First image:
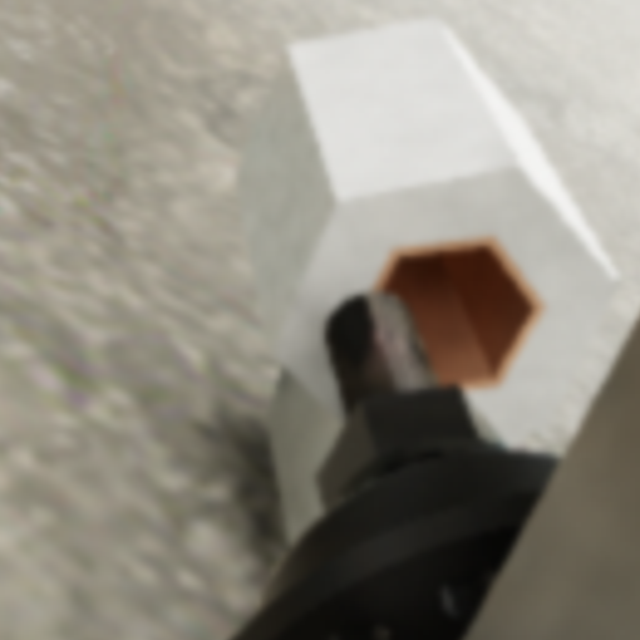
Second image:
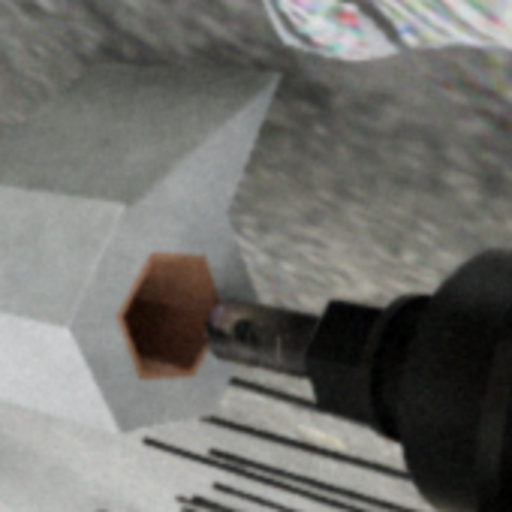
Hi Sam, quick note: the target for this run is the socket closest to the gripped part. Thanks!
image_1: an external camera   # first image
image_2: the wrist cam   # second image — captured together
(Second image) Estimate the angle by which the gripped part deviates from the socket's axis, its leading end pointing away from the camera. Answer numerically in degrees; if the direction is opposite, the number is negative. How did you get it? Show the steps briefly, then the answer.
Leading end at (222, 328)
30 mm back along its center line: (417, 369)
If it were straight, that would be at (419, 371)
The difference has a component of 2.0 px nearer to the camera
At about 5.37 px/mm, that's 2.0 / 5.37 = 0.4 mm
Its tail end leans asin(0.4 / 30) = 1° that way, so its leading end points further from the camera
Answer: 1

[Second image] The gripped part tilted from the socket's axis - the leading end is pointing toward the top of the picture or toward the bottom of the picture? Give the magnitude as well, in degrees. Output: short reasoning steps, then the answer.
Leading end at (222, 328)
30 mm back along its center line: (417, 369)
If it were straight, that would be at (419, 371)
The difference has a component of 1.4 px toward the top of the picture
At about 9.29 px/mm, that's 1.4 / 9.29 = 0.2 mm
Its tail end leans asin(0.2 / 30) = 0° that way
Answer: 0°

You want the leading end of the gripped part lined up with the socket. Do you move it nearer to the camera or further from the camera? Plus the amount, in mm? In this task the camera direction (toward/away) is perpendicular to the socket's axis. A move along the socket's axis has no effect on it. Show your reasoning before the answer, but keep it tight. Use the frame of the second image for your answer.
The second image: leading end at (222, 328), socket at (172, 316)
The first image: leading end at (367, 325), socket at (447, 319)
Let g be the gap along the axis, d the offset away from the second image's camera, and s the offset downward in the second image
s ≈ 0.1 mm
In the second image it looks 6.2 mm out along the axis: 0.69 g + 0.73 d = 6.2
In the first image it looks -1.9 mm out along the axis: 0.53 g - 0.37 d - 0.76 s = -1.9
Solving: g = 1.5 mm, d = 7.1 mm
Answer: 7.1 mm nearer

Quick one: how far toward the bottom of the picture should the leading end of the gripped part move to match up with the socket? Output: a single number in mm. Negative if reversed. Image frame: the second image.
-0.1
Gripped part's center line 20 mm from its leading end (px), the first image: (413, 464)
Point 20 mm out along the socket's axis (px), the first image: (501, 453)
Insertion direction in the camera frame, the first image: [-0.15, -0.40, 0.90]
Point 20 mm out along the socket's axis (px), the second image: (298, 344)
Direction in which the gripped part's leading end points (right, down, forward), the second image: [-0.77, -0.18, 0.61]
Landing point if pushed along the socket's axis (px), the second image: (214, 326)
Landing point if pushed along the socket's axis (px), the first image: (365, 317)

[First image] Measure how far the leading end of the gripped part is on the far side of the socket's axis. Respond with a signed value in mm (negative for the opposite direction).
-2.9

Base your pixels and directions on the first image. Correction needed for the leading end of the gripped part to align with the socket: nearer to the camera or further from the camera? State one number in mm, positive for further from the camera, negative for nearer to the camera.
2.9
